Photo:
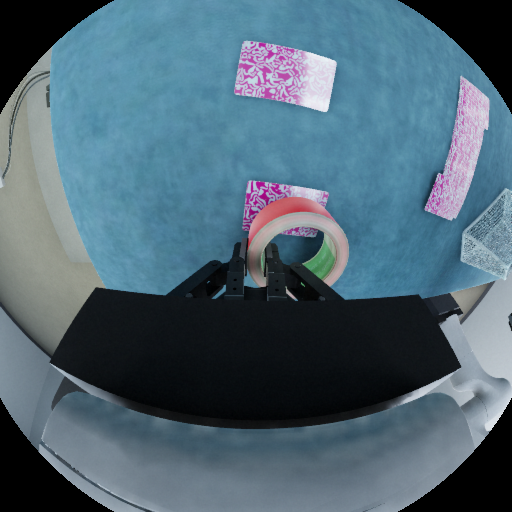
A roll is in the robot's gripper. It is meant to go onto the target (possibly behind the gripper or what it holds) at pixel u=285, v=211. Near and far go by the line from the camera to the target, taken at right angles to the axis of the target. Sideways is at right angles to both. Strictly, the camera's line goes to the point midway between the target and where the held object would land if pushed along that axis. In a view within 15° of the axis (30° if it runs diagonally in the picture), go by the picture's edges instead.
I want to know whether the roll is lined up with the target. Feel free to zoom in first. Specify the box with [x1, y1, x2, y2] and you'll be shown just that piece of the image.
[210, 130, 380, 300]
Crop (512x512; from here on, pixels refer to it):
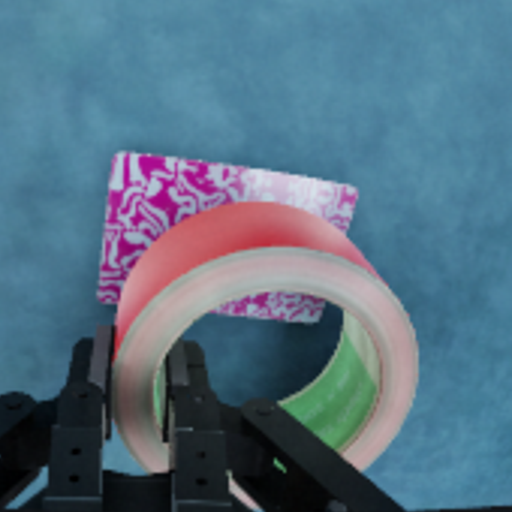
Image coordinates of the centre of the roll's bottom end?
(249, 329)
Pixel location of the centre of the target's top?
(227, 244)
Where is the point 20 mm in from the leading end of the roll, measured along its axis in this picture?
(258, 356)
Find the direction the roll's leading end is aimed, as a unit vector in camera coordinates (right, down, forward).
[0.01, -0.55, 0.84]
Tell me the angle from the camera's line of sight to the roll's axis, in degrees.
30
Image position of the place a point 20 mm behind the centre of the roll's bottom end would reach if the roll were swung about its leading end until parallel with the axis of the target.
(260, 359)
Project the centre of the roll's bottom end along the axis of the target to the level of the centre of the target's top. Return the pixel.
(246, 319)
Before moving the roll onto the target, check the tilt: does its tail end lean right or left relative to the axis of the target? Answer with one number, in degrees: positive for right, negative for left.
-1
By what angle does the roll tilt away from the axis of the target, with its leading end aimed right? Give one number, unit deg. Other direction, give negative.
1
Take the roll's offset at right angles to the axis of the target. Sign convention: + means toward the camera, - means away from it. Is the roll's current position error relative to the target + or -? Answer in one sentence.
The error is -.
